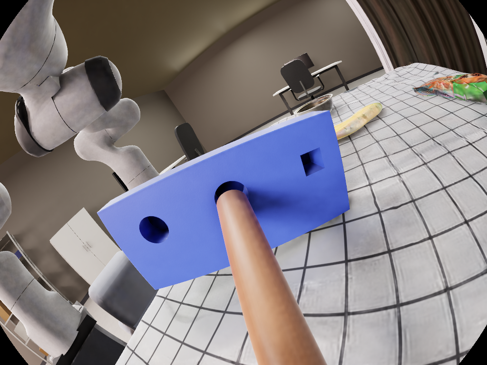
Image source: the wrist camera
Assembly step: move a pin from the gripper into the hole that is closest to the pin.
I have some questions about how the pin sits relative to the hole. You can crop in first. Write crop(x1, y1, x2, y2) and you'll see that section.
crop(140, 140, 300, 300)
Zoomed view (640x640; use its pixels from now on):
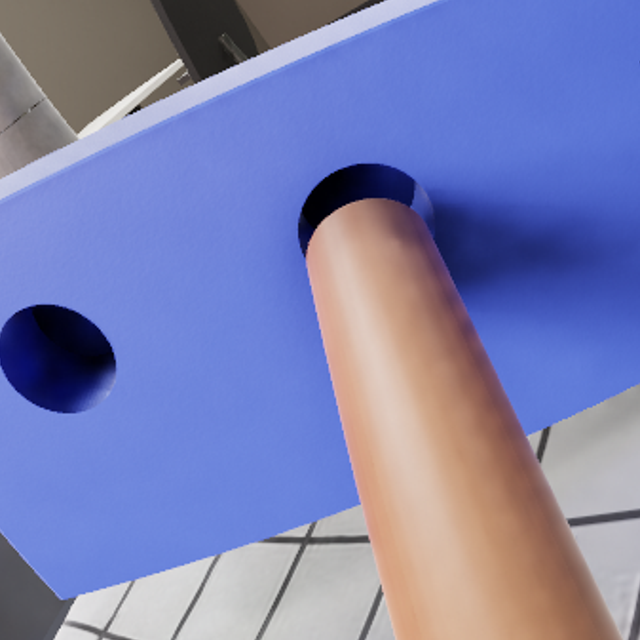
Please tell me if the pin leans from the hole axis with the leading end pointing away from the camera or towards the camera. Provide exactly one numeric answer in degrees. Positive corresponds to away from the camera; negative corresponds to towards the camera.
-12
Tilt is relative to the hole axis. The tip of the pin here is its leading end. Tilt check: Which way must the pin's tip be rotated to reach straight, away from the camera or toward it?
The tip must be rotated 12° away from the camera.
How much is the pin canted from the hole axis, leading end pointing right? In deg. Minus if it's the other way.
-2
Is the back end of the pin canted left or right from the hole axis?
Right
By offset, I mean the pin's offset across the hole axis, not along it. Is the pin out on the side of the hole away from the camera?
Yes
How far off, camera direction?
3.6 mm too far from the camera.
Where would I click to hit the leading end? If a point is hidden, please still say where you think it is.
(368, 251)
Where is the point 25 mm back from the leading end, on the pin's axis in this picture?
(395, 328)
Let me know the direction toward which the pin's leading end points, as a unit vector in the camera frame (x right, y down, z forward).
[-0.23, -0.46, 0.86]
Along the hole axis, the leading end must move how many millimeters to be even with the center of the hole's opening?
2.5 mm
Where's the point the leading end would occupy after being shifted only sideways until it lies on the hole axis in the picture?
(368, 234)
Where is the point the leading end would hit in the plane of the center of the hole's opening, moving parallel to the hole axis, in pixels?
(367, 246)
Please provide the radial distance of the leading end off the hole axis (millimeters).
3.7
